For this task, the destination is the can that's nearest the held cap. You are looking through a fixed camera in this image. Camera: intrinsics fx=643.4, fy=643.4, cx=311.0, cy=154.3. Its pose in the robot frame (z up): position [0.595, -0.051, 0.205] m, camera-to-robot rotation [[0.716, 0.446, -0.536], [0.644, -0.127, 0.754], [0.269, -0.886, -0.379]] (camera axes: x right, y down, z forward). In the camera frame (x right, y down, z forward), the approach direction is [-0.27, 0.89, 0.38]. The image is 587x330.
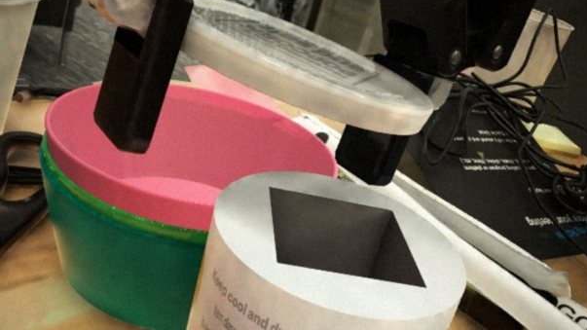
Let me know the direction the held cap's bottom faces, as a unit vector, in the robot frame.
[-0.03, -0.15, -0.99]
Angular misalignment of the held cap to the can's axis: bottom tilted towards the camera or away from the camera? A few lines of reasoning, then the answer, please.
Bottom at (289, 69)
10 mm back along its center line: (303, 35)
If it were straight, that would be at (298, 34)
The difference has a component of 0.9 px away from the camera
At about 0.87 px/mm, that's 0.9 / 0.87 = 1.0 mm
Its back end leans asin(1.0 / 10) = 6° that way, so its bottom points towards the camera
Answer: towards
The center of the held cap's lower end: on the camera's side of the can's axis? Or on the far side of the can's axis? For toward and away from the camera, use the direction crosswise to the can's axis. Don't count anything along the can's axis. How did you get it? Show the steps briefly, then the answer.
Bottom at (289, 69), can at (342, 233)
Gap along the axis ≈ 40.4 mm
Pushed straight on, it lands at (253, 199)
Its miss has a component of 6.3 px away from the camera
Scale that way ≈ 1.63 px/mm
Offset = 6.3 / 1.63 = 3.9 mm
Answer: far side
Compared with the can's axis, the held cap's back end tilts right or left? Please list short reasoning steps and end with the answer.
Bottom at (289, 69)
10 mm back along its center line: (303, 35)
If it were straight, that would be at (298, 34)
The difference has a component of 4.1 px right
At about 3.8 px/mm, that's 4.1 / 3.8 = 1.1 mm
Its back end leans asin(1.1 / 10) = 6° that way, so its bottom points left
Answer: right
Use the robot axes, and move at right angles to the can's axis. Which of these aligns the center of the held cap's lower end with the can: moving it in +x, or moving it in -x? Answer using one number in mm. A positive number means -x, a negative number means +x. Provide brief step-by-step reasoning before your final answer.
Move right ≈ 27.3 mm, along [0.82, 0.57, 0.00]
Move away from the camera ≈ -3.9 mm, along [-0.57, 0.82, 0.00]
x: 27.3 × 0.82 + -3.9 × -0.57 = 24.6 mm
Answer: -24.6
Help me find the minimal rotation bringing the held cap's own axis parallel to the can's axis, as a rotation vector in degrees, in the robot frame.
[8, -2, 0]
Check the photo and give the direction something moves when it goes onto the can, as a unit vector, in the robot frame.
[0.00, 0.00, -1.00]
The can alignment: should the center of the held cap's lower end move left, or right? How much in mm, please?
right, 27.3 mm
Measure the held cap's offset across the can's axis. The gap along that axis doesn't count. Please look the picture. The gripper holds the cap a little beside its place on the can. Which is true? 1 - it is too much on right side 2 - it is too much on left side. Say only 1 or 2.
2
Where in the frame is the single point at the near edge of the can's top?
(330, 309)
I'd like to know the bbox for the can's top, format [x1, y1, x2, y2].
[214, 170, 466, 319]
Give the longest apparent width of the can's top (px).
264 px
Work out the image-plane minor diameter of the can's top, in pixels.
126 px
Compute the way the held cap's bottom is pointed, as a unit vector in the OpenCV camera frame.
[-0.38, 0.88, 0.28]
